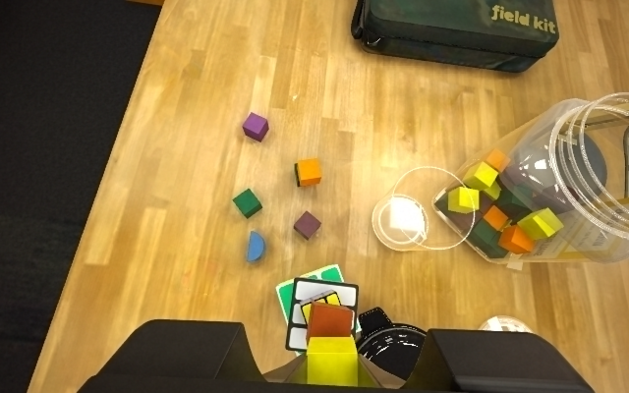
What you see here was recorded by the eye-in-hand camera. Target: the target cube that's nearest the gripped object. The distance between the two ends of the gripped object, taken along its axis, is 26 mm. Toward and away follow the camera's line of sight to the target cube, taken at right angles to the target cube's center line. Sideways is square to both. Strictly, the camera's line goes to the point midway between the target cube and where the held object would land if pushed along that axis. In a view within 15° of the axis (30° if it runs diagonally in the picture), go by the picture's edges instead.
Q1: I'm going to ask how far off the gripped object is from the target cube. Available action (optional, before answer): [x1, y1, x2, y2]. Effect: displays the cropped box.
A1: [290, 243, 440, 393]
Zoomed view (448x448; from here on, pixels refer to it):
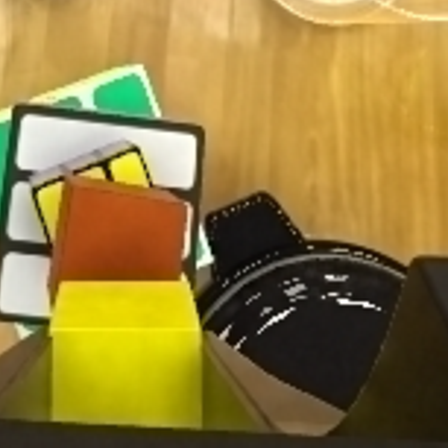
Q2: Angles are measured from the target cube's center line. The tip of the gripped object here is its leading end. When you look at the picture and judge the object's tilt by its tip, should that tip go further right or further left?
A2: The tip should go further left.
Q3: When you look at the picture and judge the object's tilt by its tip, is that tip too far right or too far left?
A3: The tip is too far right.
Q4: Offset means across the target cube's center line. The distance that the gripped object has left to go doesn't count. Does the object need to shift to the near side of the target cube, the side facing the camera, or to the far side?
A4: near
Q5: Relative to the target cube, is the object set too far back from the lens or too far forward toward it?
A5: Too far back from the lens, 12.7 mm.
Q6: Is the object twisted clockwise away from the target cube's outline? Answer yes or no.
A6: No
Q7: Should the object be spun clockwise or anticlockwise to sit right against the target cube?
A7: clockwise
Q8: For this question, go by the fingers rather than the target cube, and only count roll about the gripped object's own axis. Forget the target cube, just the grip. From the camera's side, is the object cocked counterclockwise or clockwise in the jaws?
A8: counterclockwise
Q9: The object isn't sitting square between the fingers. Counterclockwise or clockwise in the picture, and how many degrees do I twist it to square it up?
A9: Clockwise, 2°
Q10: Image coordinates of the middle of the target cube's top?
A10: (122, 260)
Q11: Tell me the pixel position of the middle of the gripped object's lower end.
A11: (126, 351)
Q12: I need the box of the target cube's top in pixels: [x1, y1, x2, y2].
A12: [50, 184, 190, 338]
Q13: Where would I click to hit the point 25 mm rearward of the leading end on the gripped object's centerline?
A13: (126, 413)
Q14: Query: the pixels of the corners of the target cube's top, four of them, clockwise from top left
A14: (71, 184), (190, 204), (175, 338), (50, 318)
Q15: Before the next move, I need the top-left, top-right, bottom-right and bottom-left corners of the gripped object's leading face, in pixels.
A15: (59, 280), (189, 280), (196, 425), (62, 424)
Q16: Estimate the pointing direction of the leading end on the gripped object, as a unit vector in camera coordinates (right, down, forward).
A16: [0.06, 0.19, 0.98]
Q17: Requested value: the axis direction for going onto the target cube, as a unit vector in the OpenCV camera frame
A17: [-0.07, 0.27, 0.96]
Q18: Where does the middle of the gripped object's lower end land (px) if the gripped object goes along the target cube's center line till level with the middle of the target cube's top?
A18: (121, 339)
